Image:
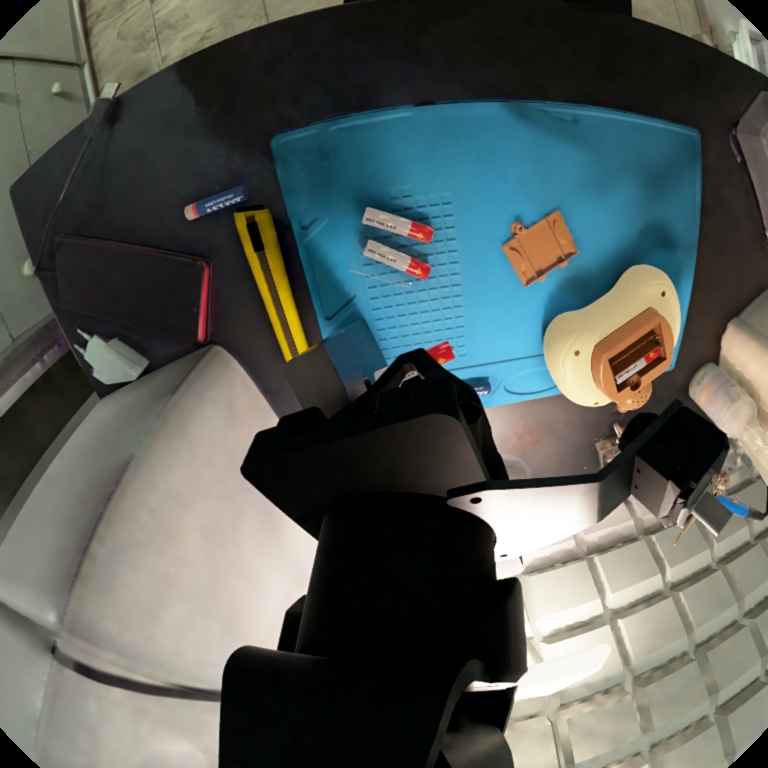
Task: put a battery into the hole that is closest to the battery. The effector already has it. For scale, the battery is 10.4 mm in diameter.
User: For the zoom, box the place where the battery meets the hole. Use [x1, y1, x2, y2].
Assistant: [310, 330, 410, 430]
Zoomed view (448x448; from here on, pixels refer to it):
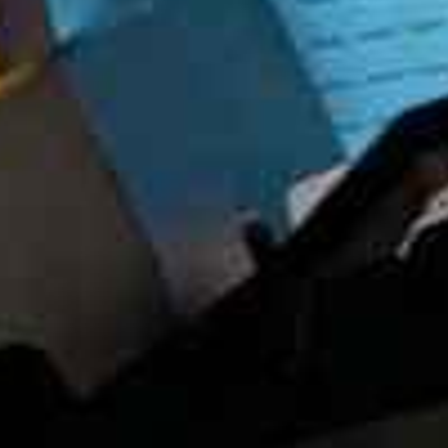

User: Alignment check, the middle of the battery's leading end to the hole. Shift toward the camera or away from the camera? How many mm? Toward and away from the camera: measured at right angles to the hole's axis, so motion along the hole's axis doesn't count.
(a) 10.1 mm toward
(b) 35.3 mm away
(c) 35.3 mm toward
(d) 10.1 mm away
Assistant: a

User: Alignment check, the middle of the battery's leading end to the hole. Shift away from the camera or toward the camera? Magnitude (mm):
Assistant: toward, 10.1 mm

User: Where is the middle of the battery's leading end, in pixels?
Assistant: [305, 229]

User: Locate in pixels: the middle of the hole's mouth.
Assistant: [262, 248]

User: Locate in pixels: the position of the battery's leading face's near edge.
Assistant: [296, 233]

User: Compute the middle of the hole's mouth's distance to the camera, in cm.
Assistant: 18.3 cm

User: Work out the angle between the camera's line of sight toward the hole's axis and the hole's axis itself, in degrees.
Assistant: 74 deg

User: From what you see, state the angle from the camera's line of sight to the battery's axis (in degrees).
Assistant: 77 deg

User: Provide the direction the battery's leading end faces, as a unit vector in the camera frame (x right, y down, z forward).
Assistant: [-0.90, 0.39, 0.22]

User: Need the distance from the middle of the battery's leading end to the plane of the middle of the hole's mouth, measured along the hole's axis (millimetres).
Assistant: 3.1 mm

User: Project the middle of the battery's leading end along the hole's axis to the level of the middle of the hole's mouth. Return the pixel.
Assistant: [283, 239]
